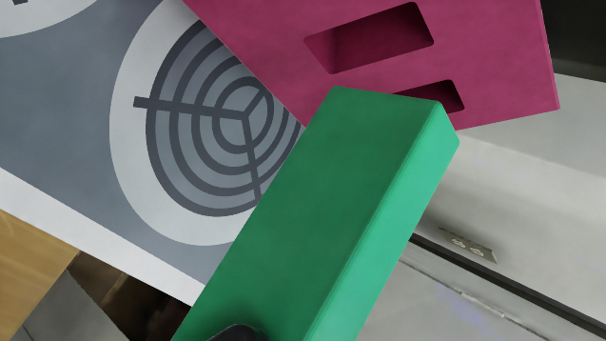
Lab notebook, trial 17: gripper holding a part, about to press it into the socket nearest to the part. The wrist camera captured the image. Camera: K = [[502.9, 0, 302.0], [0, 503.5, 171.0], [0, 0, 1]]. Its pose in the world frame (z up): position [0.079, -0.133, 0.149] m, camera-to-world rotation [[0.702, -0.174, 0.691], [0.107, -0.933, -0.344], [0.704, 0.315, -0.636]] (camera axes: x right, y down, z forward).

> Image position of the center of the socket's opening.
x=367, y=41

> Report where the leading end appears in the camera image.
x=395, y=111

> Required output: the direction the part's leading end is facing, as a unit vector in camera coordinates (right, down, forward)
[0.51, -0.82, 0.26]

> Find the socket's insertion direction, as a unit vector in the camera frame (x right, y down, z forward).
[0.08, -0.88, 0.46]

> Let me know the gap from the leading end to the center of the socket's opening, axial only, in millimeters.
24

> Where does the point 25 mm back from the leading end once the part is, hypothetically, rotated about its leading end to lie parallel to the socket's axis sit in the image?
x=395, y=216

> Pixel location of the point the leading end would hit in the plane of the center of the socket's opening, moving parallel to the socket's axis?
x=394, y=27

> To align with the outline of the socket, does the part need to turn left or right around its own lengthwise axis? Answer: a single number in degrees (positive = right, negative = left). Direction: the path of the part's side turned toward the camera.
2

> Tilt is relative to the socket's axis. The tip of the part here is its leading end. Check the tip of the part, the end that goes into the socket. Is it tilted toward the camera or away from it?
Toward the camera

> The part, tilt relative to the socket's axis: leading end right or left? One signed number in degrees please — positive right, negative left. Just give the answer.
27

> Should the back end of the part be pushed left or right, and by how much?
Right, 27°

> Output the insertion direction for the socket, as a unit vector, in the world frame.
[0.53, 0.67, -0.52]

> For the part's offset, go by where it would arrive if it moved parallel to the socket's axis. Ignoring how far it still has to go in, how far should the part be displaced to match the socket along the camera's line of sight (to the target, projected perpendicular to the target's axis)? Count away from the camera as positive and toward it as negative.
+5 mm

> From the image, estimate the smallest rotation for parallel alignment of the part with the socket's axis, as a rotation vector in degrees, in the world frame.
[-20, 19, 4]

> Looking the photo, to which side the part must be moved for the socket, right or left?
Left

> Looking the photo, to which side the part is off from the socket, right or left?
Right
